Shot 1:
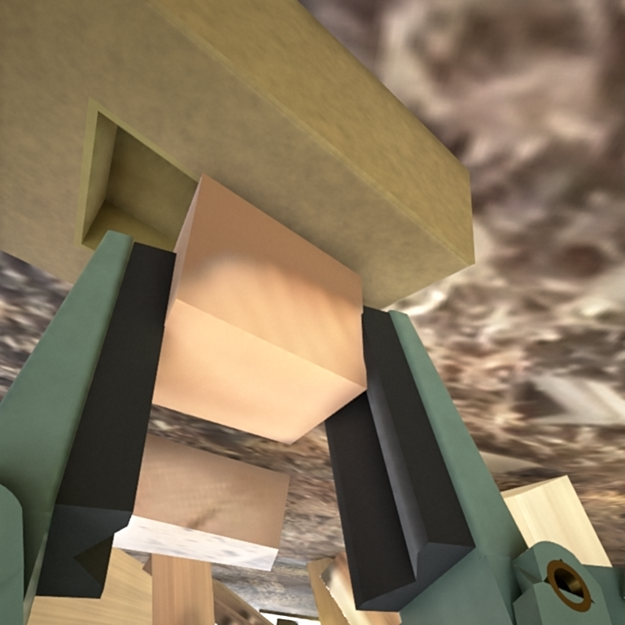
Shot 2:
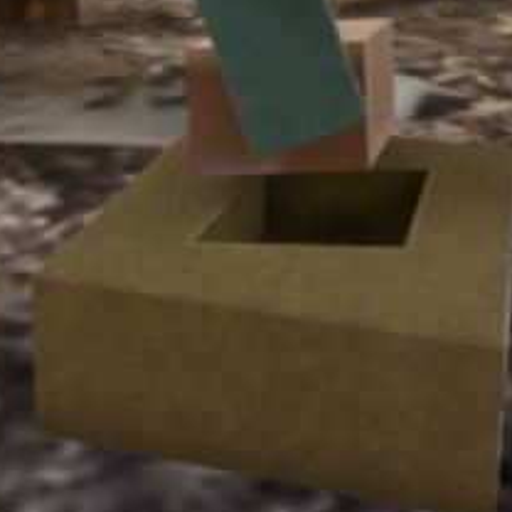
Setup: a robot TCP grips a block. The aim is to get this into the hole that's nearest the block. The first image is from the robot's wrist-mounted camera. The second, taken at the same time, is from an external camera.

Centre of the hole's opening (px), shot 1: [179, 240]
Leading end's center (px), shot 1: [258, 279]
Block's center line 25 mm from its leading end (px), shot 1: [248, 385]
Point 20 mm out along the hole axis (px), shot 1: [149, 318]
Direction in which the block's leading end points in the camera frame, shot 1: [0.01, -0.82, 0.57]
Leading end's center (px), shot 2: [301, 150]
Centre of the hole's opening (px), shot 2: [321, 202]
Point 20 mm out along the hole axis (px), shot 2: [323, 107]
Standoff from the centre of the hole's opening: 0.5 cm
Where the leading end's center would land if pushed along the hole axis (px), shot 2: [300, 170]
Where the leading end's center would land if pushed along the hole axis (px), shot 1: [262, 262]
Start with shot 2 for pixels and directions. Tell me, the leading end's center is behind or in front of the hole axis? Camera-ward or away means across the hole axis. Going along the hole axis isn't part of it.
Behind
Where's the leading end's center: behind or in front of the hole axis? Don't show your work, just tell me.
Behind
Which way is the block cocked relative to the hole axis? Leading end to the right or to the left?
Right
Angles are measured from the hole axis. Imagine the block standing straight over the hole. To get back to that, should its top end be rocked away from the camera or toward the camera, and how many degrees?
Toward the camera, 5.9 degrees.
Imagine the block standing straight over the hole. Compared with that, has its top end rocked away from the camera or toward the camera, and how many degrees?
Away from the camera, 5.9 degrees.
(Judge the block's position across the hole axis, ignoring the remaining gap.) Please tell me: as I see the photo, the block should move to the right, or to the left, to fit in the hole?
To the right
